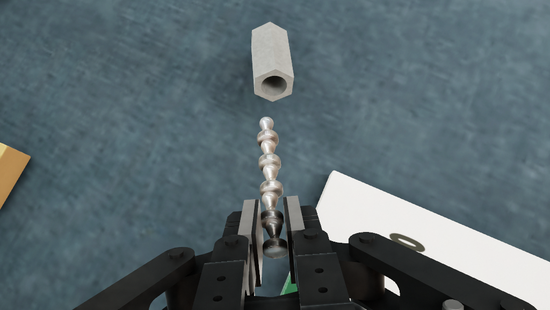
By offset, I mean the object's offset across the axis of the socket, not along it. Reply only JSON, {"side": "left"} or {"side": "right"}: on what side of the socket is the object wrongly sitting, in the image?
{"side": "left"}

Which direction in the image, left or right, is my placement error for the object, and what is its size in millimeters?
Left, 6 mm

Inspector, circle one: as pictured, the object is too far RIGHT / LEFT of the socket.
Left
